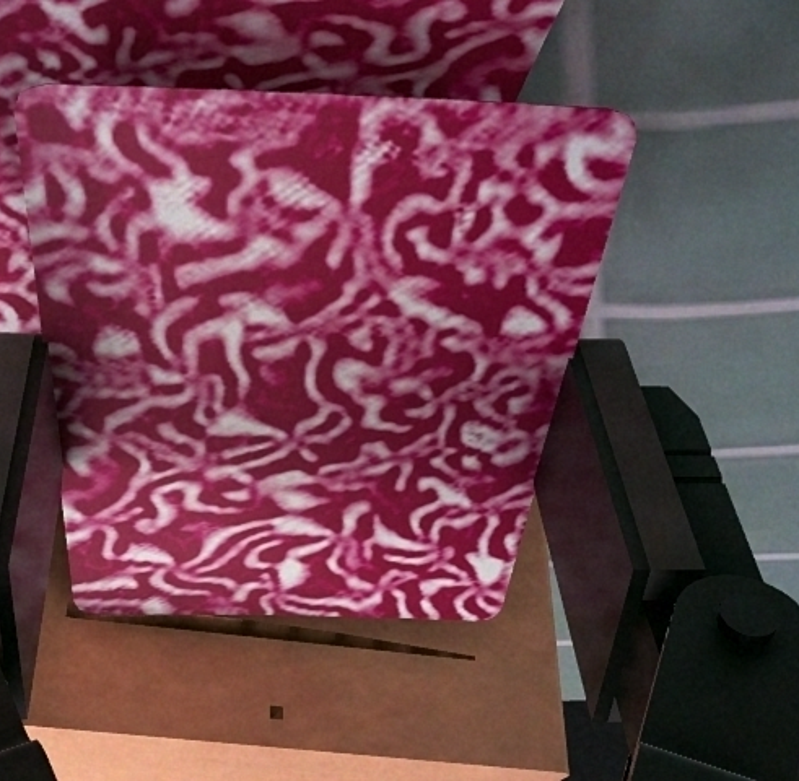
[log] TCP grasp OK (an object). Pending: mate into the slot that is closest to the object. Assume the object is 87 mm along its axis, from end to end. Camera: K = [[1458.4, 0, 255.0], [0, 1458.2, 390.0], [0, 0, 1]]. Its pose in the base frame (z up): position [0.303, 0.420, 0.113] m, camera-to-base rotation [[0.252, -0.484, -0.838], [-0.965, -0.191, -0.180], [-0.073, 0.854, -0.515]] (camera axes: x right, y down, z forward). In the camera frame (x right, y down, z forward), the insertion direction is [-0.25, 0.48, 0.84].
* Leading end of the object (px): (287, 616)
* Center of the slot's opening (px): (276, 631)
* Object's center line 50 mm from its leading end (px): (306, 367)
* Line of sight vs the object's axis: 32 degrees
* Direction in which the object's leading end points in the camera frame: [-0.02, 0.65, 0.76]
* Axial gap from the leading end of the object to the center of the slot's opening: 5.9 mm
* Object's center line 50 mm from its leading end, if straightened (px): (415, 448)
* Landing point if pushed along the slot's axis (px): (275, 631)
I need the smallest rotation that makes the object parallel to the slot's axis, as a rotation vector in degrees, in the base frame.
[0, -10, -14]
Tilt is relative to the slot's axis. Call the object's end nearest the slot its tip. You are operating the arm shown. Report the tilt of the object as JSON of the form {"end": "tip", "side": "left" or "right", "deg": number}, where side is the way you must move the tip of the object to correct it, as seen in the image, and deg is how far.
{"end": "tip", "side": "left", "deg": 13}
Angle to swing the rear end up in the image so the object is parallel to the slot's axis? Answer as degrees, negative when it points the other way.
-11
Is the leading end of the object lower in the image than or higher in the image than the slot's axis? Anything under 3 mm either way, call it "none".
none
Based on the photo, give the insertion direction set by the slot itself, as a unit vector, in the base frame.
[-1.00, 0.00, 0.00]
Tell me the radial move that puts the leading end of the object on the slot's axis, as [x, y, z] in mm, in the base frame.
[0.0, -0.1, -0.1]
